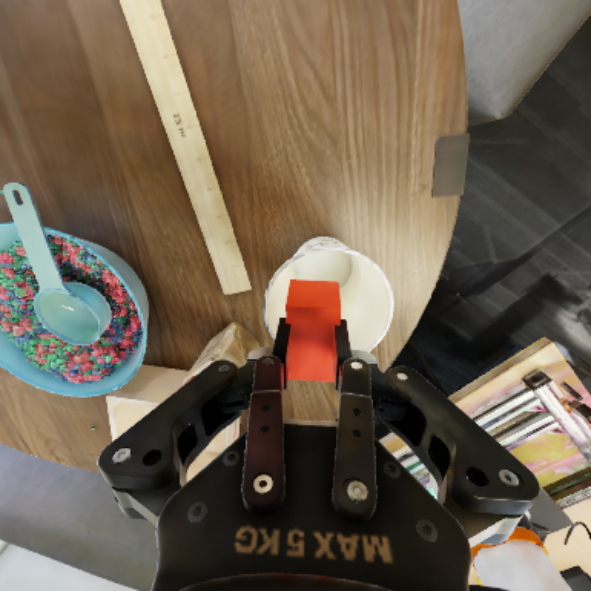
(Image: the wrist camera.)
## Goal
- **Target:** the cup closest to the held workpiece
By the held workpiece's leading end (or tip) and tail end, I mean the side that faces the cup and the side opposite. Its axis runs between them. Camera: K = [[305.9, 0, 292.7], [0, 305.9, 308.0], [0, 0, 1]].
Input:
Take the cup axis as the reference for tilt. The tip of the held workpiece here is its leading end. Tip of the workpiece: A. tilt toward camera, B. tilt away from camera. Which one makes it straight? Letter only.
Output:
B

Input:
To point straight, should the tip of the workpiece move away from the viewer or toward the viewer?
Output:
away

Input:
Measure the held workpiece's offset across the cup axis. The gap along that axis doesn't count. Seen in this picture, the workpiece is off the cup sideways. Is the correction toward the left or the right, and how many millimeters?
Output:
Toward the right, 9 mm
